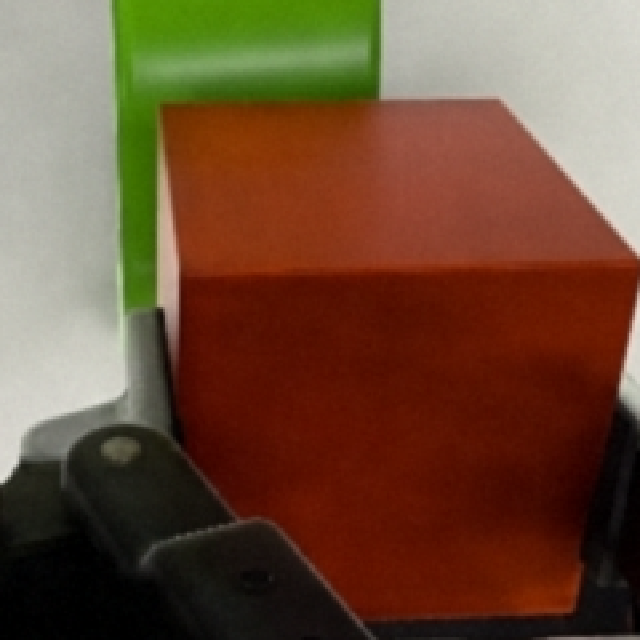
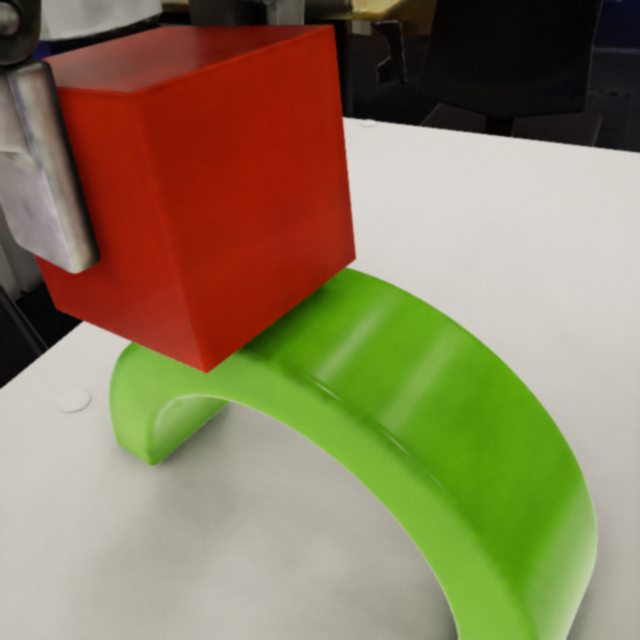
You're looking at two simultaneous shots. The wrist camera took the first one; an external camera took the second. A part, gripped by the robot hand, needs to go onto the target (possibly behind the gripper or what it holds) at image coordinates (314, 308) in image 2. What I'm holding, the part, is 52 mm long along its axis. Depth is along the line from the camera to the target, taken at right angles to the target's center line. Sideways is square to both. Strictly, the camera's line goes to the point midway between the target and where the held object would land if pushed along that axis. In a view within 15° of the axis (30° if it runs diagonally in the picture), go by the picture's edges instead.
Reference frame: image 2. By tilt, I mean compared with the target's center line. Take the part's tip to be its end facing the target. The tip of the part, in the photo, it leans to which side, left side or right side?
right

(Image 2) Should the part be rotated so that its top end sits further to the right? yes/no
yes

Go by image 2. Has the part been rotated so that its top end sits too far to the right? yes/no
no

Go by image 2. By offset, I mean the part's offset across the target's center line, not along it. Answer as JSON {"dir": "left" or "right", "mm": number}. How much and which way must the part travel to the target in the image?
{"dir": "right", "mm": 24}

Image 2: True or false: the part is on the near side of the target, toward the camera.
False

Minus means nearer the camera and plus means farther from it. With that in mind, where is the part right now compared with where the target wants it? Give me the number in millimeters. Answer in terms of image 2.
+8 mm

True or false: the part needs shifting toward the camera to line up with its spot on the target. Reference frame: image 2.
True

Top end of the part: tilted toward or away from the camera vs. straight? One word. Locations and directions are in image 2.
away

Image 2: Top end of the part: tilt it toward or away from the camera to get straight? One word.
toward

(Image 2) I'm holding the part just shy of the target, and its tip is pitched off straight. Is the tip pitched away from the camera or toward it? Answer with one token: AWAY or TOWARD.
TOWARD
